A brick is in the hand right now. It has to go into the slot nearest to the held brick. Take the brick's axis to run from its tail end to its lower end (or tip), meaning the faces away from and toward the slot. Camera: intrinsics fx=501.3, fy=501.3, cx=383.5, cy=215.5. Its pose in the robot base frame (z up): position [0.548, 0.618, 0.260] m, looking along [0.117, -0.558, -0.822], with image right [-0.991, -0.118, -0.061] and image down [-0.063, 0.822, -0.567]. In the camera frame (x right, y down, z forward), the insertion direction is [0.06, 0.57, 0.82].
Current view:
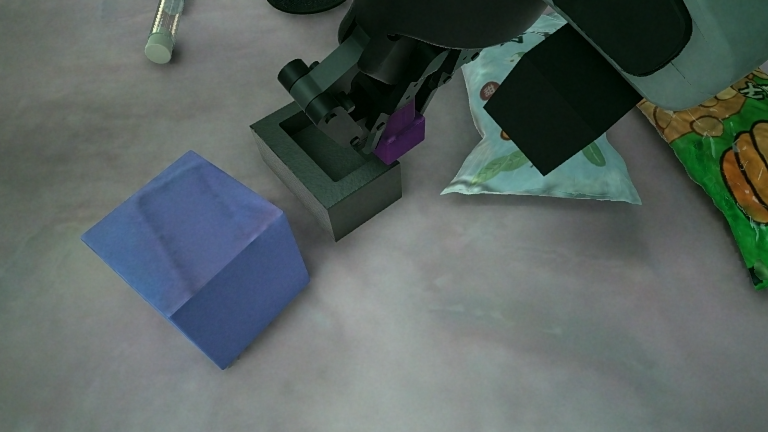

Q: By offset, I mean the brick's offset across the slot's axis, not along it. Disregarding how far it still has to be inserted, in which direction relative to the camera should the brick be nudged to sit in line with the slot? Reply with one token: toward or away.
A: toward

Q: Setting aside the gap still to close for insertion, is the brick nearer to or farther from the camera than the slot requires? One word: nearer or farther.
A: farther

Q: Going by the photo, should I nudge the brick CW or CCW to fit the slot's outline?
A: Nudge it 2° CW.

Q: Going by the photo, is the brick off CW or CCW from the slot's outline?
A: It's off 2° CCW.

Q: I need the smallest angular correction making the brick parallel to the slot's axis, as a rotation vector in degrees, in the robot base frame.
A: [3, 1, 0]

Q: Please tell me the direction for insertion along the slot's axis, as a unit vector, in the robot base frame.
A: [0.00, 0.00, -1.00]

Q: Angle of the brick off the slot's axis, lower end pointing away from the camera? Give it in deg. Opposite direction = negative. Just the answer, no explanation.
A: 3

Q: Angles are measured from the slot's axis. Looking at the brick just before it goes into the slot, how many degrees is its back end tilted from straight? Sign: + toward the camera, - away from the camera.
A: +3°

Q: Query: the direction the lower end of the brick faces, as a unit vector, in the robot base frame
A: [0.02, -0.06, -1.00]

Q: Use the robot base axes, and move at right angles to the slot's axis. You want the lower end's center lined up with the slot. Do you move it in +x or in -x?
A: +x

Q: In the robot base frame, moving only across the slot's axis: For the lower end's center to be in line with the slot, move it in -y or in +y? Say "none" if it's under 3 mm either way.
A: +y

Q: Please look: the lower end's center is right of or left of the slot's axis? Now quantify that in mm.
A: right, 30.4 mm

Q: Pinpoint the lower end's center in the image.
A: [373, 122]

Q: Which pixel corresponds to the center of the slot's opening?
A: [325, 139]

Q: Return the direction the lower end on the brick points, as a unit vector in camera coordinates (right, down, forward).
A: [0.05, 0.52, 0.85]

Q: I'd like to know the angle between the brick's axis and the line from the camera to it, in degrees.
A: 42°

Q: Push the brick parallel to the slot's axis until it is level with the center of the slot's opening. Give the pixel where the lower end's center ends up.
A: [373, 129]
